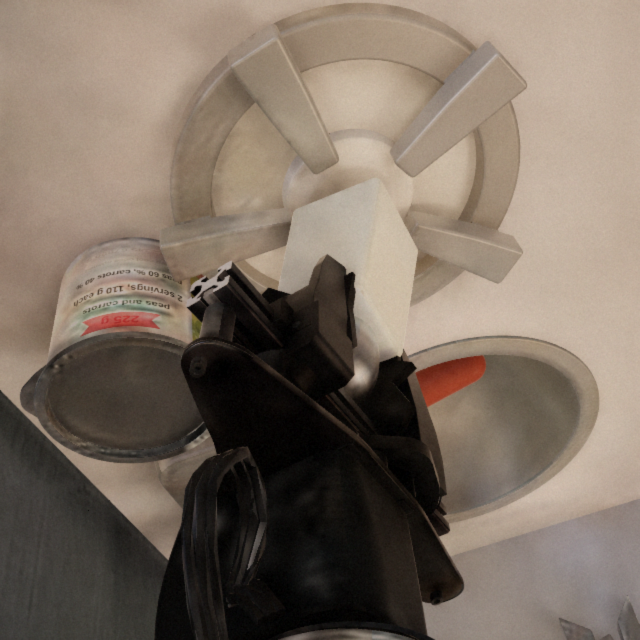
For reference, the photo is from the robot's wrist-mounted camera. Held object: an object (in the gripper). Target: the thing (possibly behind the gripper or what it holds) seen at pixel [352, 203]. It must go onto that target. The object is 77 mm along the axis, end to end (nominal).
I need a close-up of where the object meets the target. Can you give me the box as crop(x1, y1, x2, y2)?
crop(190, 140, 430, 380)
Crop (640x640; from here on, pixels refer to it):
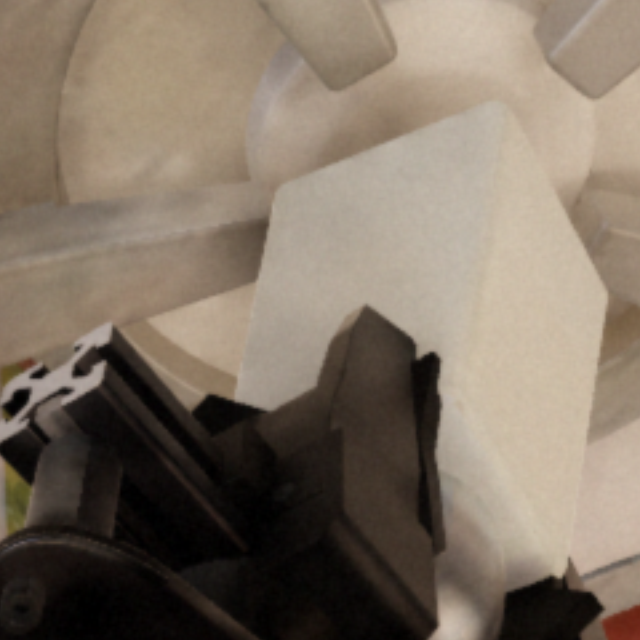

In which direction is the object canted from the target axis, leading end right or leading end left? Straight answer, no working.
right

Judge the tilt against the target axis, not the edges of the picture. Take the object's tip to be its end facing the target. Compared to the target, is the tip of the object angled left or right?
Right.

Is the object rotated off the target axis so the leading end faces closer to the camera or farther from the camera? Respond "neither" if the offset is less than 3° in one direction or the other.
farther

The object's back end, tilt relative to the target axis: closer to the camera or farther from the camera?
closer

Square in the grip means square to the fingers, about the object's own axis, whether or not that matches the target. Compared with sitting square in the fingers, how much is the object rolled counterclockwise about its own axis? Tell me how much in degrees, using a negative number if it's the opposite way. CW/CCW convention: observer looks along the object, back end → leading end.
-5

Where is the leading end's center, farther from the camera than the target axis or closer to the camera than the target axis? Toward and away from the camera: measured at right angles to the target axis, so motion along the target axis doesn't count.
closer

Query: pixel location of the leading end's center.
(442, 245)

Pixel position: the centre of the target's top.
(434, 169)

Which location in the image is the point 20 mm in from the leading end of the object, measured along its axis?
(426, 336)

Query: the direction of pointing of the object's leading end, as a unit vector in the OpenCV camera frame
[0.14, -0.65, 0.75]

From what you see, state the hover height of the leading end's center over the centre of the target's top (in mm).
18.7 mm

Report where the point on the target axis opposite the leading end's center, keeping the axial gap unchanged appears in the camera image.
(462, 246)

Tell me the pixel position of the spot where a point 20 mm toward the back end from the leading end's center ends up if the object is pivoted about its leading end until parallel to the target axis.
(475, 338)
